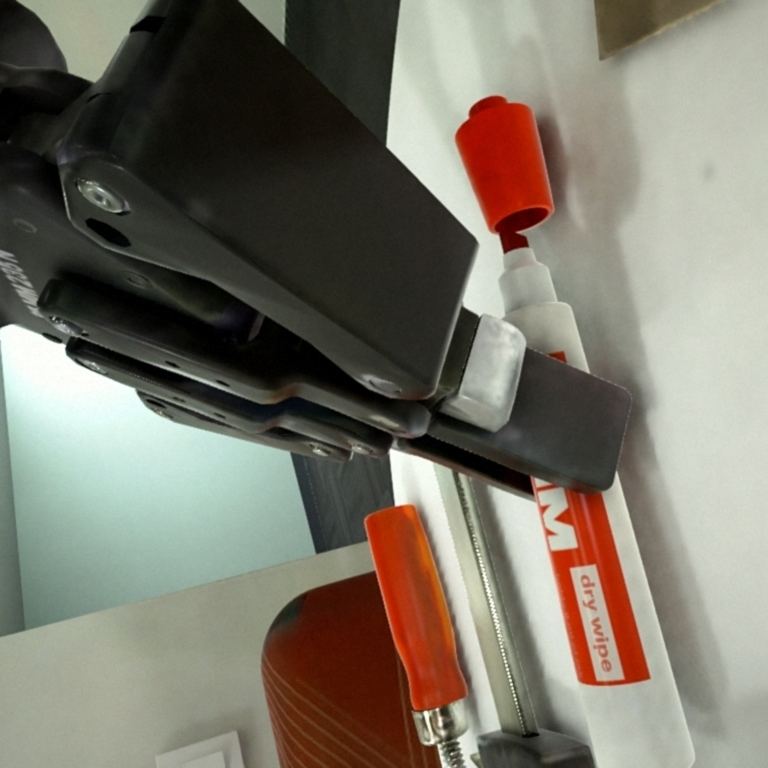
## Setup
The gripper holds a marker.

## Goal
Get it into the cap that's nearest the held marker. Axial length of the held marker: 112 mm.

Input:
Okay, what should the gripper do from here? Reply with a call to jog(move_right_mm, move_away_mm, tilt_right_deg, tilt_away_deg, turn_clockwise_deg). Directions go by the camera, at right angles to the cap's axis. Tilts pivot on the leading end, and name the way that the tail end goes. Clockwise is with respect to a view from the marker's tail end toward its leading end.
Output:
jog(3.4, -1.7, 2, 1, 0)
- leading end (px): (507, 230)
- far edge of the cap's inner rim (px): (523, 229)

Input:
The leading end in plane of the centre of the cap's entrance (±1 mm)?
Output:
yes
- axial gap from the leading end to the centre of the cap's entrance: 0.6 mm
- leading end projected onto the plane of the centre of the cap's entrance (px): (507, 228)
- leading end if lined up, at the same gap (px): (522, 223)
